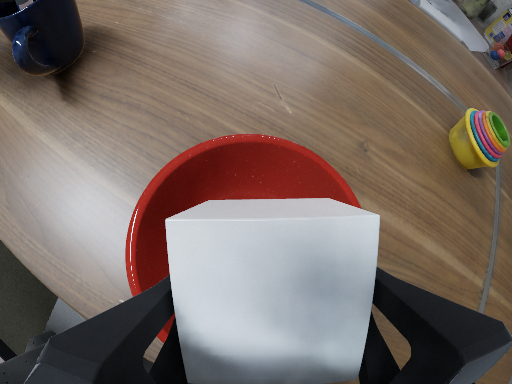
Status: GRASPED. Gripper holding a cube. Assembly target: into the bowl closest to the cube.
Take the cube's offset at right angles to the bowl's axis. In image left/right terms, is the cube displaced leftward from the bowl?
No
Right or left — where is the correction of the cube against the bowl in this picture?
Left
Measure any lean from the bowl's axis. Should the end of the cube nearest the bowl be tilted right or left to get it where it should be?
left
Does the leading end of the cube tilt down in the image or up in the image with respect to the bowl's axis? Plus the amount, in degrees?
up, 18°
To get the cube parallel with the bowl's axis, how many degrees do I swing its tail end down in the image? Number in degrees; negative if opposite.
-18
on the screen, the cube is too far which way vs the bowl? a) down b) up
a
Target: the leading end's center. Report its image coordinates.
[269, 257]
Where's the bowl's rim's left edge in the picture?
[136, 251]
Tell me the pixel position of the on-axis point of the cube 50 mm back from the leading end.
[272, 297]
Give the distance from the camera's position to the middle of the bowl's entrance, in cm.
16.4 cm
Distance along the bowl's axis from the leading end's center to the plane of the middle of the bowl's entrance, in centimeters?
Hard to tell from nearly end-on: probably 1.30 to 3.00 cm. A look from the side would settle it.
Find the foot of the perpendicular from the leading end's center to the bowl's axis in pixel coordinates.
[264, 255]
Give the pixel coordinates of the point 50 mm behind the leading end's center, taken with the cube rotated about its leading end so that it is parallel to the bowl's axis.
[300, 257]
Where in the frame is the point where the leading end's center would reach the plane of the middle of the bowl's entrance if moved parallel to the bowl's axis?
[262, 257]
